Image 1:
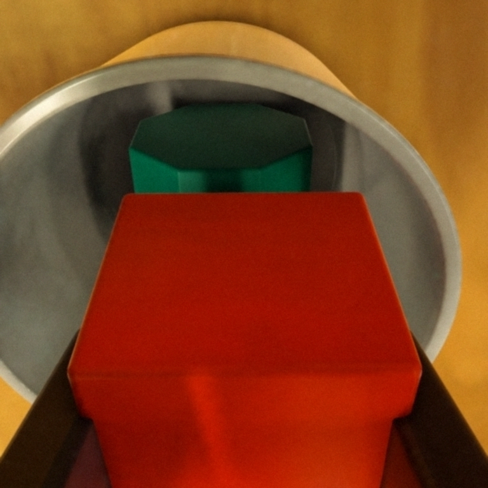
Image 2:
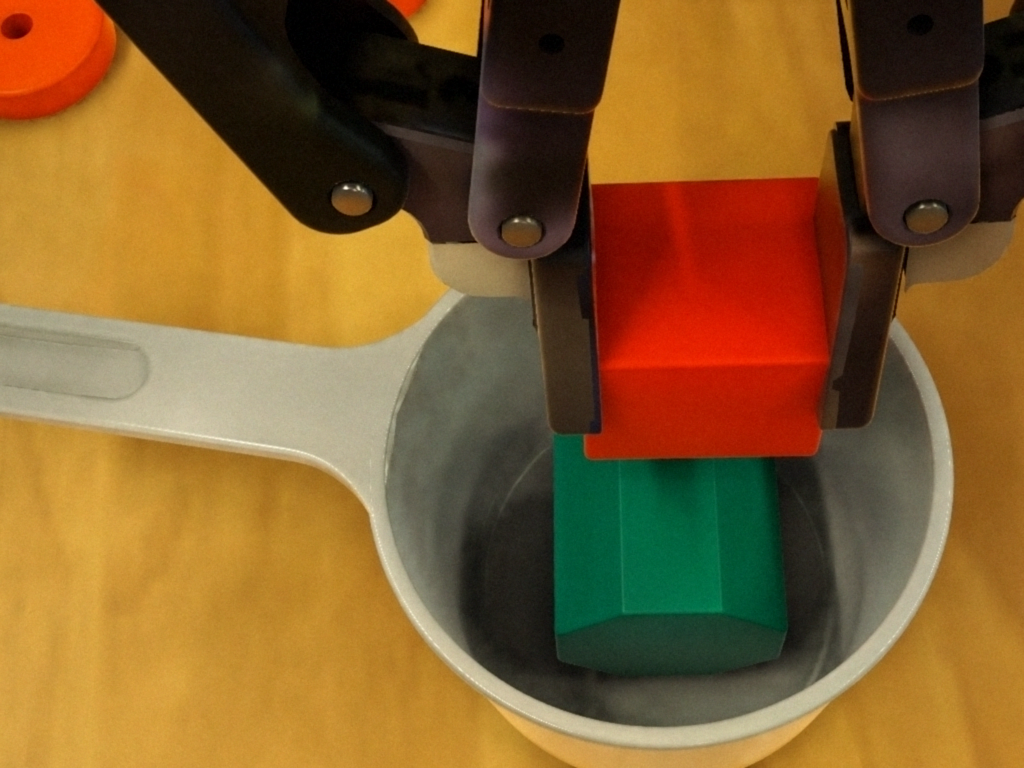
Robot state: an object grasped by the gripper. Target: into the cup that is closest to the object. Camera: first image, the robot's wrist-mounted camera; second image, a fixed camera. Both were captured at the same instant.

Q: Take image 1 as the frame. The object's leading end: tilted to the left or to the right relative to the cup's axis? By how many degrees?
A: left, 1°
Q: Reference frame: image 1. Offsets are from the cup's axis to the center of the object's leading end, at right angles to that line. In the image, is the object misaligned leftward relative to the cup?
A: No
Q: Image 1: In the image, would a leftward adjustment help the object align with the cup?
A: Yes
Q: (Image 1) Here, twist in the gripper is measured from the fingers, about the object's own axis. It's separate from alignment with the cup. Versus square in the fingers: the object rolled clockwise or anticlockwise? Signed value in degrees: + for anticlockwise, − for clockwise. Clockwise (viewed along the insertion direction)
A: 0
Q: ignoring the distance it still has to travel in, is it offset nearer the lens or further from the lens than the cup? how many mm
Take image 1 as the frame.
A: nearer the lens, 12.4 mm
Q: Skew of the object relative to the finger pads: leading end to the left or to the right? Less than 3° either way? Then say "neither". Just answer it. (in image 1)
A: neither
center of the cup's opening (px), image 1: (205, 315)
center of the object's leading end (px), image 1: (243, 268)
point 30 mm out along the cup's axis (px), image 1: (188, 475)
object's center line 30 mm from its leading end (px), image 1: (244, 434)
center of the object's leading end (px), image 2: (697, 373)
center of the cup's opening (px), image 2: (654, 454)
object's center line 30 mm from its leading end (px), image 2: (705, 275)
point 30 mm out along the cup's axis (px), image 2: (653, 365)
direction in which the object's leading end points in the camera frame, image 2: [0.07, 0.43, 0.90]
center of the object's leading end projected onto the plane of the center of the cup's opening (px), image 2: (696, 381)
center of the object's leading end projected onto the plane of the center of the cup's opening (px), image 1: (243, 259)
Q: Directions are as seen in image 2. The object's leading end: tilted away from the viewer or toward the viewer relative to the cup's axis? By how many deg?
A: 0°
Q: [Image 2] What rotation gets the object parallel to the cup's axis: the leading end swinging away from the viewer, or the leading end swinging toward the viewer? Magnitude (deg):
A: 0°
